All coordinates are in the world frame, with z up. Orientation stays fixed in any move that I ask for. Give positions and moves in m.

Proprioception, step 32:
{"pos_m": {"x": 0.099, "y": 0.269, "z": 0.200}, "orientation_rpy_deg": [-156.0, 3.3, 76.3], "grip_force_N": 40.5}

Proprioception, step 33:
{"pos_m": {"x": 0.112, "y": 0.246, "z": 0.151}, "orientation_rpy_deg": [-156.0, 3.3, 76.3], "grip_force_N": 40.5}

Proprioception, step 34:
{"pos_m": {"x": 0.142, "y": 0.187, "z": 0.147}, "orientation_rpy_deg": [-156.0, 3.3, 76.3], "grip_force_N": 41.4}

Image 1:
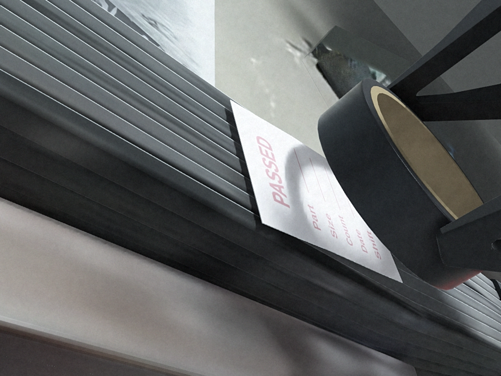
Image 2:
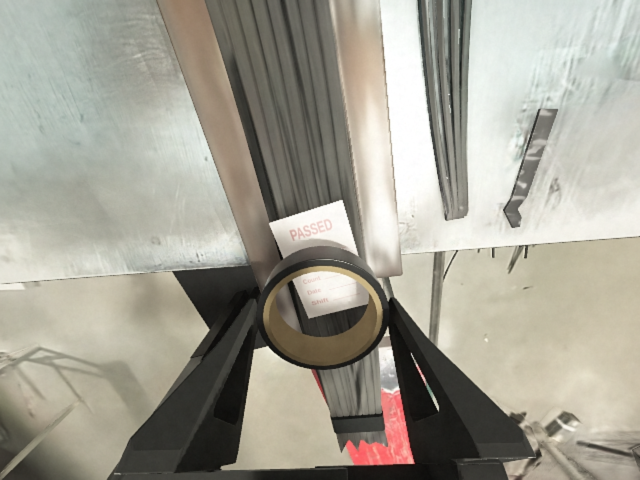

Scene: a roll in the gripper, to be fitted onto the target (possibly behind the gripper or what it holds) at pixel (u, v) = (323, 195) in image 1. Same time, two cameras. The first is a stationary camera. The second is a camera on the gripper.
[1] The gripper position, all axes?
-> {"x": 0.142, "y": 0.187, "z": 0.147}
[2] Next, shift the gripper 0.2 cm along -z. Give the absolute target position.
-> {"x": 0.142, "y": 0.187, "z": 0.145}
